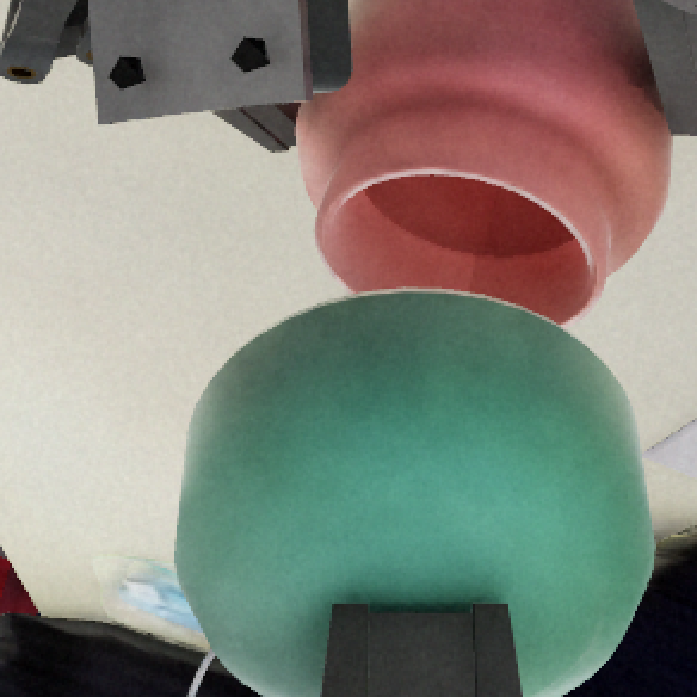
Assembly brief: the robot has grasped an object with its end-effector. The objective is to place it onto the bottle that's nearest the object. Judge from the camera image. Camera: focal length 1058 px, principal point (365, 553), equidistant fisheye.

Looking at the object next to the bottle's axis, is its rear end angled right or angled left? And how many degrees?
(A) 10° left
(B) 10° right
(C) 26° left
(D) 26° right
B
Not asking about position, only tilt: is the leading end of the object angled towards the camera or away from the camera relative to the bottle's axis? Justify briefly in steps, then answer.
If it were straight, the object would be seen about 64° from end-on
It's seen about 46° from end-on
Its rear end leans 64 - 46 = 18° towards the camera, so its leading end points away from the camera
Answer: away
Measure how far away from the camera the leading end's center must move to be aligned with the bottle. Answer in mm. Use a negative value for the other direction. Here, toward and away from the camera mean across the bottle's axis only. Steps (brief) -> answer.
Leading end at (412, 455), bottle at (457, 262)
Gap along the axis ≈ 47.1 mm
Pushed straight on, it lands at (463, 235)
Its miss has a component of 28.1 px towards the camera
Scale that way ≈ 3.17 px/mm
Offset = 28.1 / 3.17 = 8.9 mm
Answer: 8.9
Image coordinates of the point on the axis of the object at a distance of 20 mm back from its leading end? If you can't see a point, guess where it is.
(414, 549)
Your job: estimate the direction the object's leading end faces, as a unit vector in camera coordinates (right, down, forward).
[0.02, -0.78, 0.63]
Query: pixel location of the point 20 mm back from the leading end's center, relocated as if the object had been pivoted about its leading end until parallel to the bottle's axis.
(386, 566)
